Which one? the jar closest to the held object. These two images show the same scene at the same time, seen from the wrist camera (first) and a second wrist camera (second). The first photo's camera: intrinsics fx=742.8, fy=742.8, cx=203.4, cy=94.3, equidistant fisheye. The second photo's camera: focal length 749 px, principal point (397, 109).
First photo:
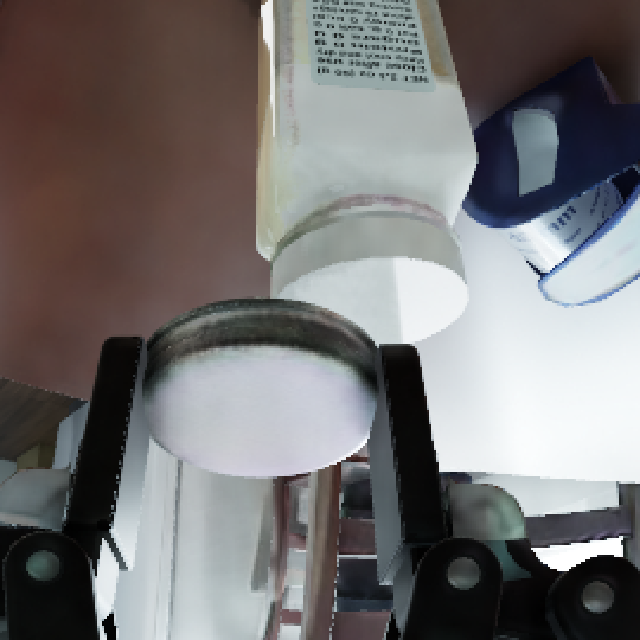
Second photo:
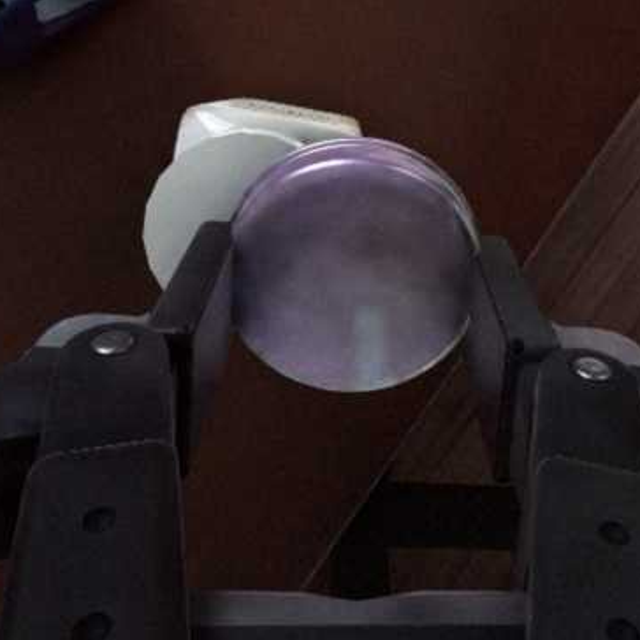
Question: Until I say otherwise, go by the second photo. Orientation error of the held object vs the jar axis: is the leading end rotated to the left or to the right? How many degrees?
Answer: 0°

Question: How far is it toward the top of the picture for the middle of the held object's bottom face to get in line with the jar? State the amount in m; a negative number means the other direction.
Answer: 0.0015

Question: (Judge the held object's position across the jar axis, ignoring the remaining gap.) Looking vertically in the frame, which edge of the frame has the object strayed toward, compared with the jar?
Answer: The bottom edge

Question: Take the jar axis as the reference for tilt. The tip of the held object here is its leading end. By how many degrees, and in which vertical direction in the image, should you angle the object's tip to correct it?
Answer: 13° down

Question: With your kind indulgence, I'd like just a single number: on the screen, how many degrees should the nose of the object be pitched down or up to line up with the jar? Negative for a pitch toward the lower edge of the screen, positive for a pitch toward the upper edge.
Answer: -13°

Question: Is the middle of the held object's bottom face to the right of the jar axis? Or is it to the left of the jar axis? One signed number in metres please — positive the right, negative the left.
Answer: 0.0210

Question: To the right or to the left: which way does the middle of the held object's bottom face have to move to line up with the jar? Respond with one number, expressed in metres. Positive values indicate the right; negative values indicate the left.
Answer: -0.0210

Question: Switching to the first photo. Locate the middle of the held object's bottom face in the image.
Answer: (260, 375)

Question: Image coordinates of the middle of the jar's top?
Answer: (370, 310)

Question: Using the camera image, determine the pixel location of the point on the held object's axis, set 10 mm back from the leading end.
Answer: (259, 420)

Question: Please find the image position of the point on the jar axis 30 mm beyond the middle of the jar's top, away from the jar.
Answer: (380, 457)

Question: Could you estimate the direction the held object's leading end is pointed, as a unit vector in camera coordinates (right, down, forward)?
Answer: [0.08, -0.53, 0.84]

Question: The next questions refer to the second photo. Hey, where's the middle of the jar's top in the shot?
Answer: (244, 231)

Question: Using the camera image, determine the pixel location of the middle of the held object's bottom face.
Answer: (353, 254)

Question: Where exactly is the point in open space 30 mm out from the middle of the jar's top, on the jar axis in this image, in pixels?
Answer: (216, 271)

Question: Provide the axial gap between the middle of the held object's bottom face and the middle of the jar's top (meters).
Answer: 0.0135

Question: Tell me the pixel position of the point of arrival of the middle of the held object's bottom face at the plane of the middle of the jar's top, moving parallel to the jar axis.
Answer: (353, 238)

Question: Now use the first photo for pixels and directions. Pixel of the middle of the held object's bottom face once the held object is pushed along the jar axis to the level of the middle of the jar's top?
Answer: (261, 311)
